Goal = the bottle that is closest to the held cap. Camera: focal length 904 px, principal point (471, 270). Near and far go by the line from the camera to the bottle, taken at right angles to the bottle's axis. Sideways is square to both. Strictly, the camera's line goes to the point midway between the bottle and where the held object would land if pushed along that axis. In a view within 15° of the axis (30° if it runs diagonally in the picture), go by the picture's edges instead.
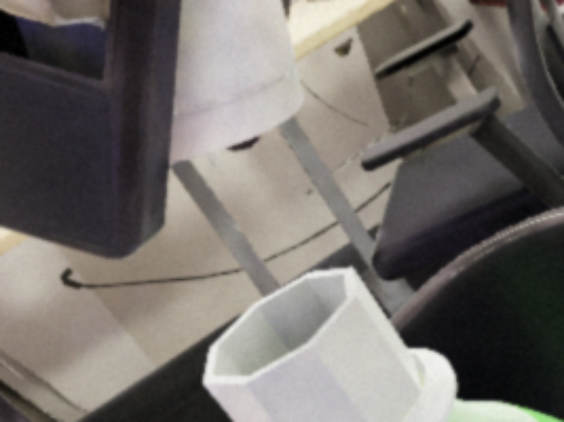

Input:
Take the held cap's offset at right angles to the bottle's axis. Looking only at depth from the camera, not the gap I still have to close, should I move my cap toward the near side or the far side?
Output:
Toward the far side.
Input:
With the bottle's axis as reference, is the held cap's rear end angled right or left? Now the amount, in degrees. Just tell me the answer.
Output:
right, 18°
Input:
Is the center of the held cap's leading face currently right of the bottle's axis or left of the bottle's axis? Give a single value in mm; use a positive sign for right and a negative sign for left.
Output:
4.3
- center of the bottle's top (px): (279, 323)
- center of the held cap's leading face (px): (180, 125)
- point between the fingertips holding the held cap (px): (131, 172)
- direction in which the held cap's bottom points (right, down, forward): [0.15, 0.88, 0.46]
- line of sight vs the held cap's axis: 75°
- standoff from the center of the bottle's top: 28.5 mm
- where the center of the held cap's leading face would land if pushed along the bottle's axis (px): (311, 309)
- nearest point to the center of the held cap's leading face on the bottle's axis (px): (146, 142)
